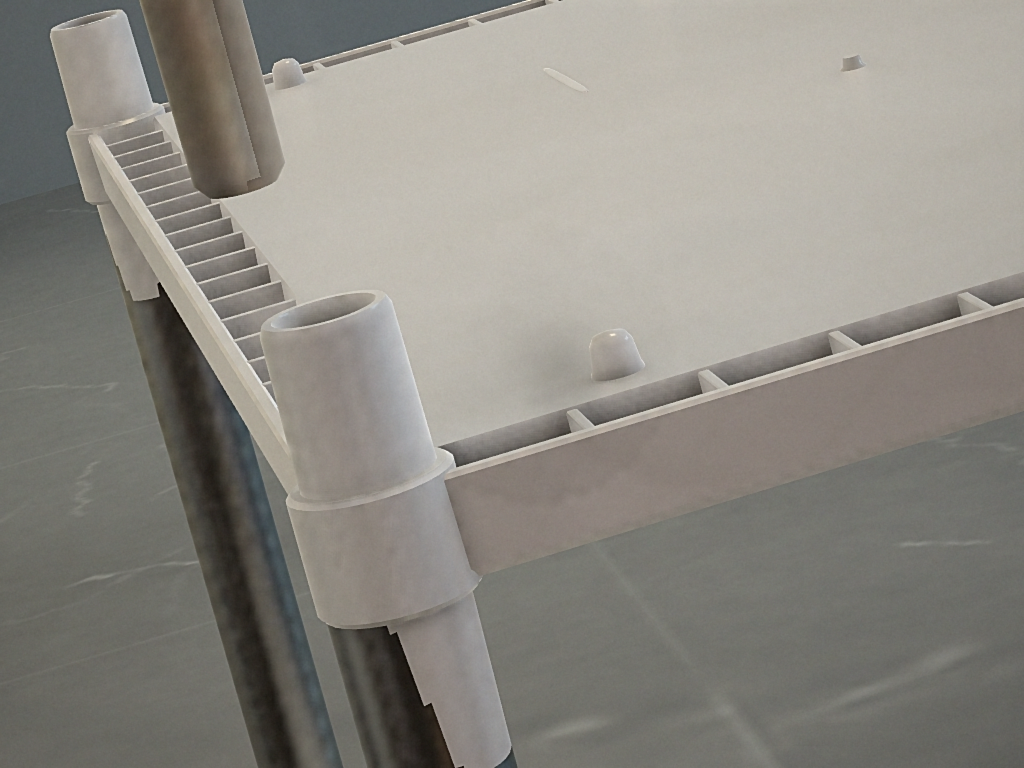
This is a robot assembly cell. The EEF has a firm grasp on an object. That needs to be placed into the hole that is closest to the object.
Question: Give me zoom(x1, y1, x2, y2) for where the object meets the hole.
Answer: zoom(0, 0, 500, 500)
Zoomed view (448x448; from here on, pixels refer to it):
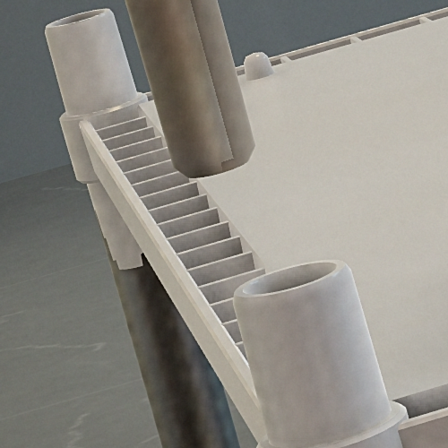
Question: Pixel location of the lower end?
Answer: (217, 169)
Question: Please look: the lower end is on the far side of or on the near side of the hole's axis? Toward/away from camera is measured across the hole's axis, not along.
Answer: far side
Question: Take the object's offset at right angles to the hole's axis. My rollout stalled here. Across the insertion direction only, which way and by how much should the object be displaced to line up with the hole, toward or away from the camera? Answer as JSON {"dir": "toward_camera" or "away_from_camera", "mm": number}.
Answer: {"dir": "toward_camera", "mm": 5}
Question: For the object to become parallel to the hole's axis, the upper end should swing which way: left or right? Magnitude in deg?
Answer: 1° left
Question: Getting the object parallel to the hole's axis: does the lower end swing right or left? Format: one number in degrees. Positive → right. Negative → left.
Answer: +1
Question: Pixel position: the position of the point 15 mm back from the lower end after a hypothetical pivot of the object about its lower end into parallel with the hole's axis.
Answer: (193, 81)
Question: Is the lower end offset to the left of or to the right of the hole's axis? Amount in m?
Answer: 0.007 m left
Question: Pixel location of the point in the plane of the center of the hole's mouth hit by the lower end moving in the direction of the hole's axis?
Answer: (248, 283)
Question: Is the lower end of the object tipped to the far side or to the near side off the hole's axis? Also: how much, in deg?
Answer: 1° to the near side
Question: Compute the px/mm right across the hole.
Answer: 6.1
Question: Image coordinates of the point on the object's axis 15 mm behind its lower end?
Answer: (194, 81)
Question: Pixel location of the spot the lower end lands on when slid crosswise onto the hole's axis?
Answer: (258, 163)
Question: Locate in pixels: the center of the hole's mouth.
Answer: (289, 278)
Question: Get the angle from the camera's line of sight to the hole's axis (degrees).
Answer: 78
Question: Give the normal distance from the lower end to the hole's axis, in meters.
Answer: 0.008
